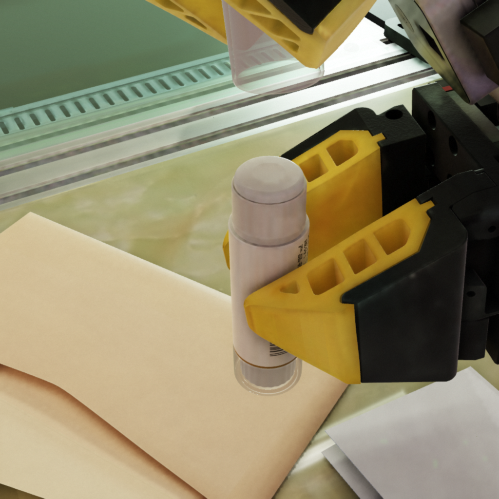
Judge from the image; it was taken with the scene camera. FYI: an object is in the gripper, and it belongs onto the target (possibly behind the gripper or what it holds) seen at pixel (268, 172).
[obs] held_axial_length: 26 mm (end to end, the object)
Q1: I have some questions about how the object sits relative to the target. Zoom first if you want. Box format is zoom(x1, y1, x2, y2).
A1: zoom(100, 10, 370, 280)
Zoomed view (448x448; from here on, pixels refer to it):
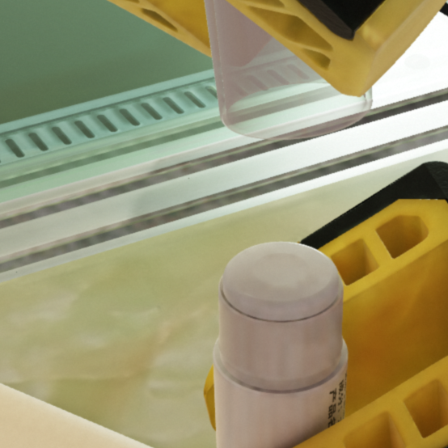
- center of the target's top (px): x=280, y=268
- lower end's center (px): x=296, y=109
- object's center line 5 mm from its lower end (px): x=293, y=80
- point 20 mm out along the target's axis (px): x=278, y=169
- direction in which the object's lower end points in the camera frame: [0.11, 0.82, 0.56]
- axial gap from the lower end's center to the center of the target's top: 27.9 mm
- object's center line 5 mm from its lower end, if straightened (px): x=296, y=82
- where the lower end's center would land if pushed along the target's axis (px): x=296, y=250

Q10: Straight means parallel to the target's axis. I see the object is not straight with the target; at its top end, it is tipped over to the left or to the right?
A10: It is tipped to the left.

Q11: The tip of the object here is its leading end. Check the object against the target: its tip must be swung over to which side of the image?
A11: Left

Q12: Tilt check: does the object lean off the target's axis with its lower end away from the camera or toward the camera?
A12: toward

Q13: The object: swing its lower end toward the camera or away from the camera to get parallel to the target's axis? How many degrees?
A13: away, 6°

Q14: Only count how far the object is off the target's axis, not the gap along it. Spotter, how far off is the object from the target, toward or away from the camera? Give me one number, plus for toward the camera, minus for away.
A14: -5.6 mm

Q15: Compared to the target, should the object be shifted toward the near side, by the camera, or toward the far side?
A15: Toward the near side, 5.6 mm.
